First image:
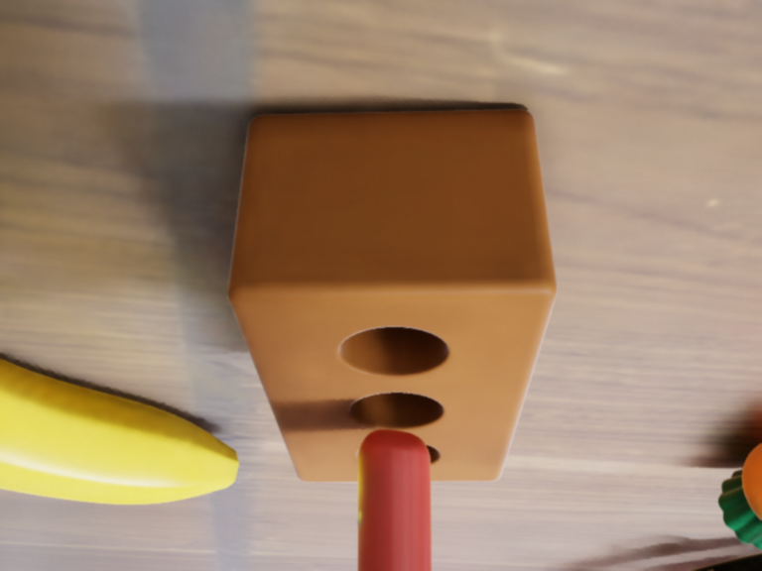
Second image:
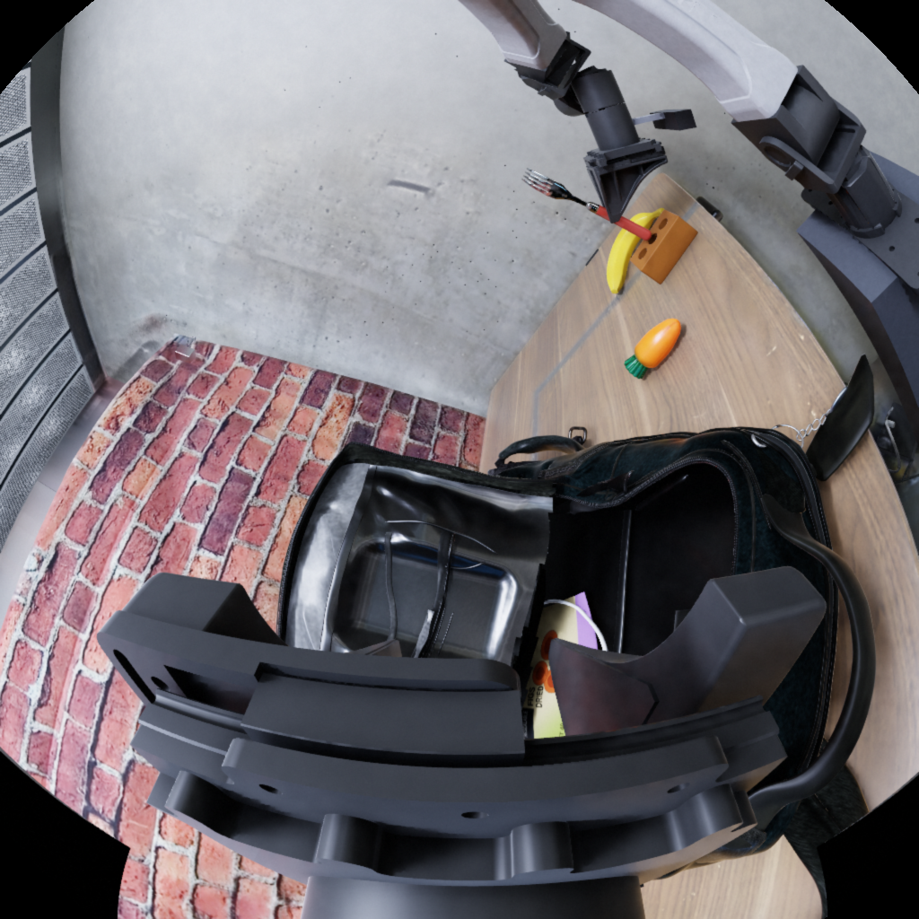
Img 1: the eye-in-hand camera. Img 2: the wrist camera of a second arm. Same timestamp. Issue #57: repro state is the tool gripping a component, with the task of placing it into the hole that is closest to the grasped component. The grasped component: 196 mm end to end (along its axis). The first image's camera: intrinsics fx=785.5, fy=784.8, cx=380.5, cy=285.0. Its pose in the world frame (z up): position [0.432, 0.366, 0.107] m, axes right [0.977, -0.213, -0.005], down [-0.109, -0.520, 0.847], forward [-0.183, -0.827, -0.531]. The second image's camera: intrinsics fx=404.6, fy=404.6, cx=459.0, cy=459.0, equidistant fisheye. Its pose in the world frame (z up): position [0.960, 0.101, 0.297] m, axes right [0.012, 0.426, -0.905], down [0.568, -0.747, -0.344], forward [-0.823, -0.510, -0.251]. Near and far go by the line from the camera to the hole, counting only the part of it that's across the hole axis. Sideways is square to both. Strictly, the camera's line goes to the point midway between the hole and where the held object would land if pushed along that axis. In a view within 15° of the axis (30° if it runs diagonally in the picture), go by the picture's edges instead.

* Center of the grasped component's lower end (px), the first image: (394, 432)
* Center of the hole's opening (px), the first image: (396, 411)
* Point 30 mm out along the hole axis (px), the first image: (397, 555)
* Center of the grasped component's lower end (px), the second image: (650, 237)
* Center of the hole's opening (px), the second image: (652, 238)
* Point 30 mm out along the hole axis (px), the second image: (636, 227)
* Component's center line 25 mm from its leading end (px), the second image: (635, 228)
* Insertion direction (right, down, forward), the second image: [0.90, 0.34, 0.25]
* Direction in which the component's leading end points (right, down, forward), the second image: [0.93, 0.34, 0.13]
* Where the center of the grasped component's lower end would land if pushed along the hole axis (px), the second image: (652, 238)
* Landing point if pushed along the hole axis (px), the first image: (393, 412)
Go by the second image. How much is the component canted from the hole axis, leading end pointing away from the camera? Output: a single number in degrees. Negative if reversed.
-5
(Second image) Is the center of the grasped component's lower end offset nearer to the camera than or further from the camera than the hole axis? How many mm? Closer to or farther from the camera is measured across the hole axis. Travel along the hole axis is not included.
0.5 mm further
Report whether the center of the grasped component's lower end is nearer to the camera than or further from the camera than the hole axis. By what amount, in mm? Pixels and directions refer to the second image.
0.5 mm further
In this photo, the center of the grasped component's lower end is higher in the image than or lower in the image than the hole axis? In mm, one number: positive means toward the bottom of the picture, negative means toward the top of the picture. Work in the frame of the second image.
0.4
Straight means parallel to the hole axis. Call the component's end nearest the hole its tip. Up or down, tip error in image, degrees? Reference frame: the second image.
Up 6°
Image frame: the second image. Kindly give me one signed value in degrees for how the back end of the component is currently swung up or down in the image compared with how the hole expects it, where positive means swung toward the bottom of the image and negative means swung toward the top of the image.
+6°
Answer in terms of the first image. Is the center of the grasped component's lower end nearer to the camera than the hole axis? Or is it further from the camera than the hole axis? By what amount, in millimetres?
0.4 mm further
